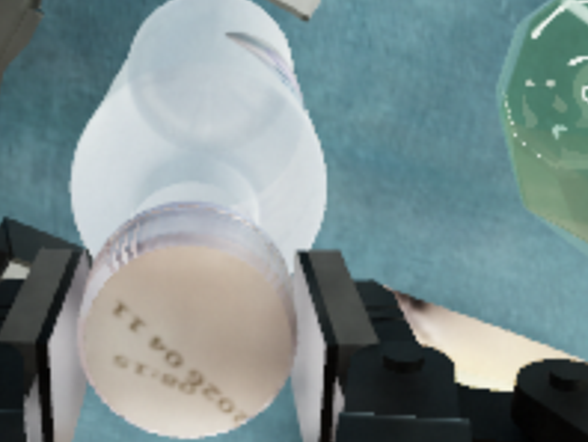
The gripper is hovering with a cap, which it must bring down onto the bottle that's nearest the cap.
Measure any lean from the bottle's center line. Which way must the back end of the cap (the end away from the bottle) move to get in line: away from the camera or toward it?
Away from the camera
